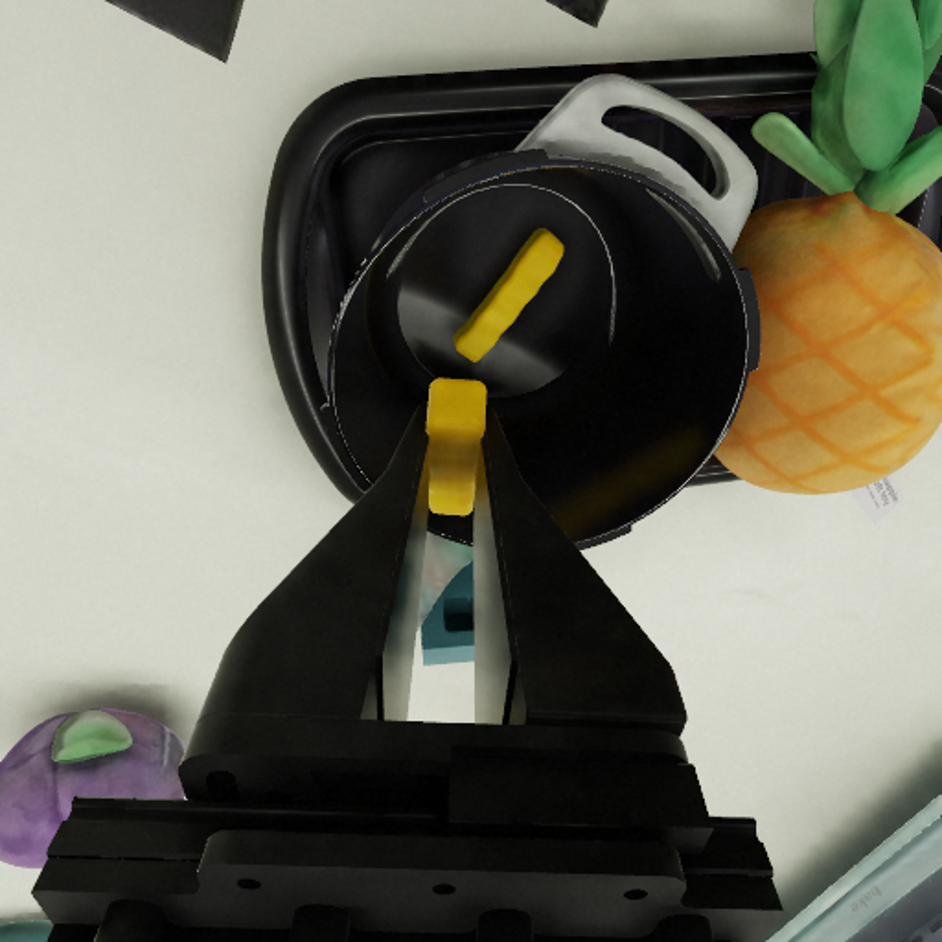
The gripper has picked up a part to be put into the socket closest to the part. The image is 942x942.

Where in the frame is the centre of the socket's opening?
(460, 614)

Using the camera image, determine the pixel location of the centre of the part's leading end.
(450, 497)

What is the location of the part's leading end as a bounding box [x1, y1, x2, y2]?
[430, 476, 471, 517]

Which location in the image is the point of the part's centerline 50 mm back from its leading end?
(455, 408)

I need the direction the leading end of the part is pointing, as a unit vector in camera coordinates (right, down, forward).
[-0.05, 0.40, 0.92]

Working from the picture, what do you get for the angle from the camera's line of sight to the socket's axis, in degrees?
14 deg

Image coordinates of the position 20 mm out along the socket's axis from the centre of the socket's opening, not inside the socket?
(462, 601)

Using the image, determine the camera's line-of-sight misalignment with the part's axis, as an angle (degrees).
21 deg

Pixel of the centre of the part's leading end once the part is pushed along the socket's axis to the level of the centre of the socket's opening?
(444, 595)

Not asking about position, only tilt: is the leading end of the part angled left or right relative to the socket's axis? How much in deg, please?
0 deg

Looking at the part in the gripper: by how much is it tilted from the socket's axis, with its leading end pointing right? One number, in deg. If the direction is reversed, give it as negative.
0

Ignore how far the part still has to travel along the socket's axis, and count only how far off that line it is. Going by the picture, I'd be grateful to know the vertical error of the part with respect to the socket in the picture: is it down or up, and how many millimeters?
Up, 7.7 mm

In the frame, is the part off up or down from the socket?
up

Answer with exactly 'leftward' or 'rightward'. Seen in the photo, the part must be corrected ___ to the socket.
rightward

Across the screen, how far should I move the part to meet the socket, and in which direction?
6.7 mm to the right

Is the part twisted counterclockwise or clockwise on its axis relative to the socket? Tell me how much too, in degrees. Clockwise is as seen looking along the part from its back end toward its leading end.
clockwise, 8 deg

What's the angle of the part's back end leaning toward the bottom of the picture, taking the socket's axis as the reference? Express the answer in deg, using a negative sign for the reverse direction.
3

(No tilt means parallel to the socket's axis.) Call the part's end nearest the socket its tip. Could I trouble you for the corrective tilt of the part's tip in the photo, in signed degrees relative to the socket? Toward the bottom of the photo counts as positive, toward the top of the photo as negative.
+3°
